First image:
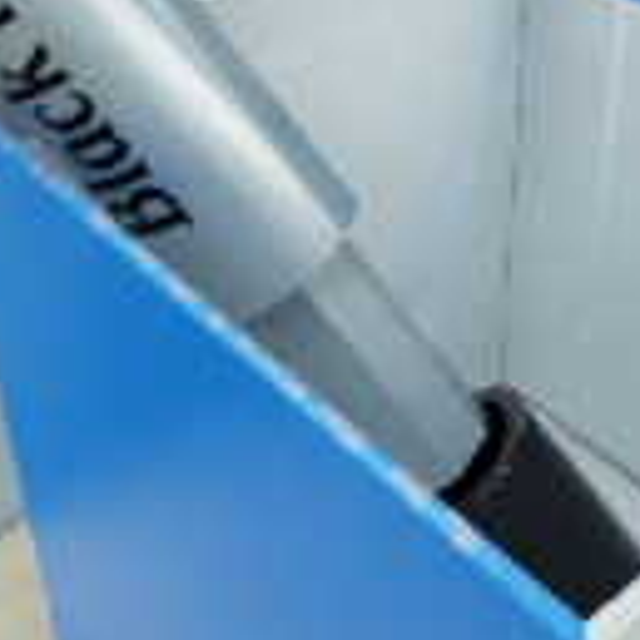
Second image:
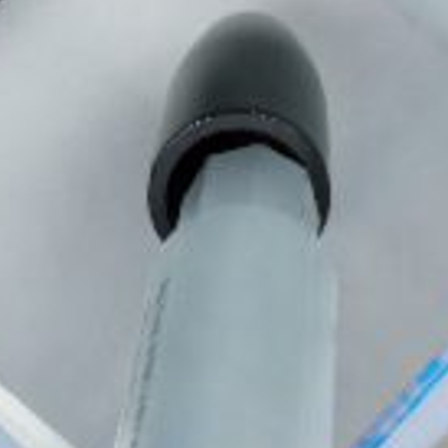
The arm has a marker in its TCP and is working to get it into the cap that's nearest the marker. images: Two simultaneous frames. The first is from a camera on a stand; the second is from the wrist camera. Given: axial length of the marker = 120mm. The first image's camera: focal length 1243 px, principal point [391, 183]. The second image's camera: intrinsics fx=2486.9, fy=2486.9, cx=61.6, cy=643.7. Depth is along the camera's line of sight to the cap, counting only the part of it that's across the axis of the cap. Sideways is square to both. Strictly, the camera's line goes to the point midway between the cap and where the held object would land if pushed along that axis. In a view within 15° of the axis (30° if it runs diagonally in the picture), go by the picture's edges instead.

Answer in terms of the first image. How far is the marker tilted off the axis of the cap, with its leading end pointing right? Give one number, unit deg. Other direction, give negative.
-1
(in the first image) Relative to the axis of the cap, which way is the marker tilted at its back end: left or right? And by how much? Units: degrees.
right, 1°
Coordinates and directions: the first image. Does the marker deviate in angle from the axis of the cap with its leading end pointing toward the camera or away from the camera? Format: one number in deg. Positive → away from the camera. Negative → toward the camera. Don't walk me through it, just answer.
0
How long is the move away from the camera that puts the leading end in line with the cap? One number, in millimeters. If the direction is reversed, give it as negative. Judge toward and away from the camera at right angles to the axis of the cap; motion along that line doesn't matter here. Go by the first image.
1.2
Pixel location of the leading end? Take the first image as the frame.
[429, 454]
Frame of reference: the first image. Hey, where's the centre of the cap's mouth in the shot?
[444, 458]
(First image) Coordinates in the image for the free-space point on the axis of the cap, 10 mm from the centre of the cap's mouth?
[392, 399]
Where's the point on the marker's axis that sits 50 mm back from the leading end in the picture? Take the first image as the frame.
[144, 115]
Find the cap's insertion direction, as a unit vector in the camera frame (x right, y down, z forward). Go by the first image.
[0.60, 0.73, 0.32]
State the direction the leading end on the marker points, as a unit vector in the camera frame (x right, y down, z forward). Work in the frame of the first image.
[0.58, 0.75, 0.31]
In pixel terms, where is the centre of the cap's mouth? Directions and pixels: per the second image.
[238, 199]
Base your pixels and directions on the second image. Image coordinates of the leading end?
[250, 209]
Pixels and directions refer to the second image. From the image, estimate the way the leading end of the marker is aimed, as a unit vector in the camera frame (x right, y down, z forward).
[0.11, -0.52, 0.85]
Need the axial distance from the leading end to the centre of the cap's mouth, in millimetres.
2.5 mm
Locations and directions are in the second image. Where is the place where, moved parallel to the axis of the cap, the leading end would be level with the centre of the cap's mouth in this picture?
[251, 201]
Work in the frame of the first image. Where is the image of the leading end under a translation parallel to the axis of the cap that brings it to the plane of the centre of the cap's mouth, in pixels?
[442, 468]
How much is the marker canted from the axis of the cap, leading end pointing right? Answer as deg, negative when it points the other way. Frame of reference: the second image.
1
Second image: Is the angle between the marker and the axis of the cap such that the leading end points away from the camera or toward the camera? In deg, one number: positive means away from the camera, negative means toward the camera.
1
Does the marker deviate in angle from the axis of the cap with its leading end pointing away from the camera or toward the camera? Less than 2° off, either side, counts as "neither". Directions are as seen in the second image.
neither
